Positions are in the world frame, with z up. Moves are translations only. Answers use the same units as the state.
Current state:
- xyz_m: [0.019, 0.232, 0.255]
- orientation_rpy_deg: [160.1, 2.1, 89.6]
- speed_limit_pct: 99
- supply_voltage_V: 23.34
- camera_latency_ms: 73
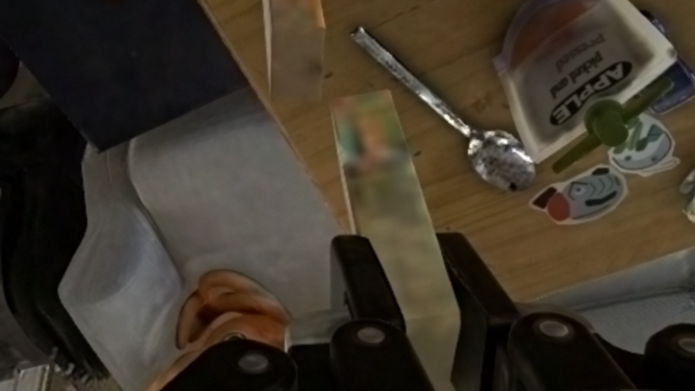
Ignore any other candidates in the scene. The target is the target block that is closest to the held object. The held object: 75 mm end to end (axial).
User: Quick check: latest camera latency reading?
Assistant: 73 ms
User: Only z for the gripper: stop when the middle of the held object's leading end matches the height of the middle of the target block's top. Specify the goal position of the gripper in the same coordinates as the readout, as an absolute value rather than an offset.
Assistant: [0.019, 0.232, 0.222]
